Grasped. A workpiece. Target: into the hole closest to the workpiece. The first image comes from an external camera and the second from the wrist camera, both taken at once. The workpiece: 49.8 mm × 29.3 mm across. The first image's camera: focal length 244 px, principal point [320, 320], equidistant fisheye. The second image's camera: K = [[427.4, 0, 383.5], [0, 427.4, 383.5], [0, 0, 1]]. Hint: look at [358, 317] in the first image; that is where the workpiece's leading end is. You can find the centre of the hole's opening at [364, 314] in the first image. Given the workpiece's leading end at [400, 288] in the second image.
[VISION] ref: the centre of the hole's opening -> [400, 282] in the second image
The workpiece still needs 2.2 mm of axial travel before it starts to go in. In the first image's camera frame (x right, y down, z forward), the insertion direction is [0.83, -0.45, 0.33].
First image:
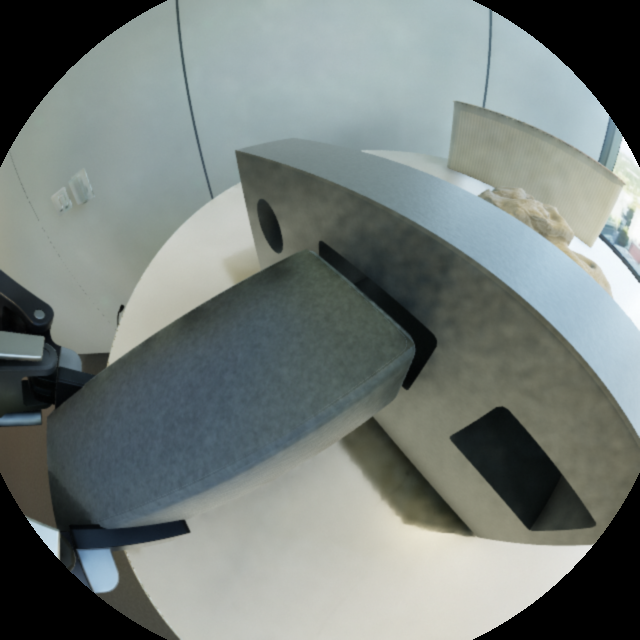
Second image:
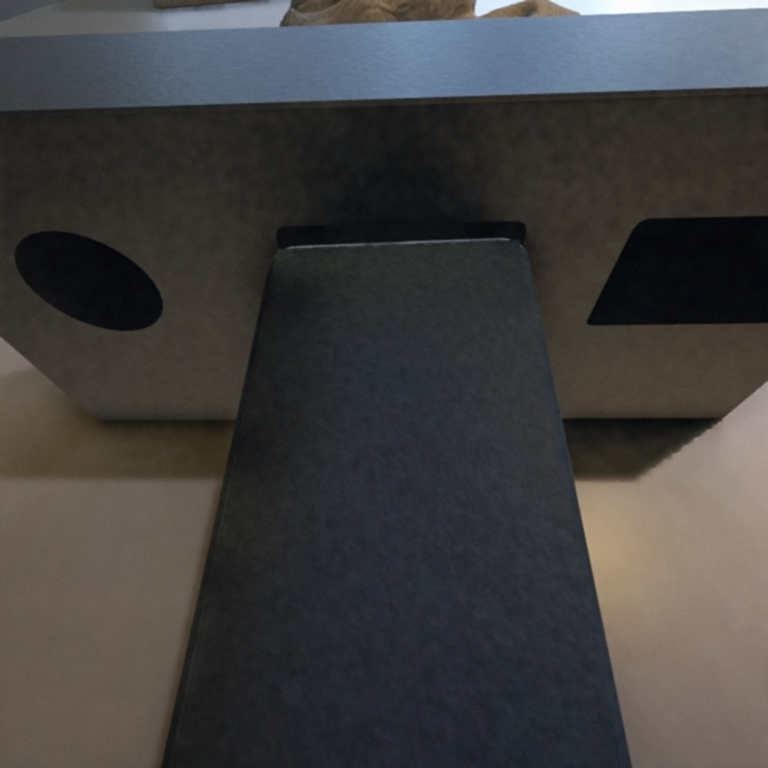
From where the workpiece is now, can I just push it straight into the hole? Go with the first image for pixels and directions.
No. Tilt the workpiece's rear end 2° toward the top of the picture and 5° nearer to the camera, pivoting on its leading end. Then push it straight in.
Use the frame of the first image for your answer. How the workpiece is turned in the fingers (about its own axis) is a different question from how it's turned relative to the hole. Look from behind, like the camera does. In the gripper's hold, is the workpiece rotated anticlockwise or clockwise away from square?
It's rotated anticlockwise by 2 degrees.
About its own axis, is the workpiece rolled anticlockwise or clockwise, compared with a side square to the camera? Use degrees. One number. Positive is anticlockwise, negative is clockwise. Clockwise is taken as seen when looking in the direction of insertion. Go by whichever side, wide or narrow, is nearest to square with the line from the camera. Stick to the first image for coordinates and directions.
31
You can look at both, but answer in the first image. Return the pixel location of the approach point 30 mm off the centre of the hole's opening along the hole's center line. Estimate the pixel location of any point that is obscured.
[280, 361]
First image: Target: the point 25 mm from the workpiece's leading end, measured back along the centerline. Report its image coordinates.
[289, 359]
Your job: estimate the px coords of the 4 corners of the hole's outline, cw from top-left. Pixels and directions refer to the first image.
[318, 238], [440, 340], [406, 391], [321, 299]
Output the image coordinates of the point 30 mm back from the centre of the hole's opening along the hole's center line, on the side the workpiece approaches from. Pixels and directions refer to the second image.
[401, 392]
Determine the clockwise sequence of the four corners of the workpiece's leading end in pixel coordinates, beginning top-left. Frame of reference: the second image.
[281, 241], [518, 233], [494, 326], [312, 330]
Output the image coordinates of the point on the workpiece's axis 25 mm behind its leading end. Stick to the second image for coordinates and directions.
[399, 386]
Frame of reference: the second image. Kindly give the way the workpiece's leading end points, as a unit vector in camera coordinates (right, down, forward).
[0.02, -0.86, 0.50]
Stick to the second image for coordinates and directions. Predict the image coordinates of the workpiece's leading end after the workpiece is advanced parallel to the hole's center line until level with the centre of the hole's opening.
[400, 282]
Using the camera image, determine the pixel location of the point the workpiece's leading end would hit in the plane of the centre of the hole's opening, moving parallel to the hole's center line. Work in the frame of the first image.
[364, 313]
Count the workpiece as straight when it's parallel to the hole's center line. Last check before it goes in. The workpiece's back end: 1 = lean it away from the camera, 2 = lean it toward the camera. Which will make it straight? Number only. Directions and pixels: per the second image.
2
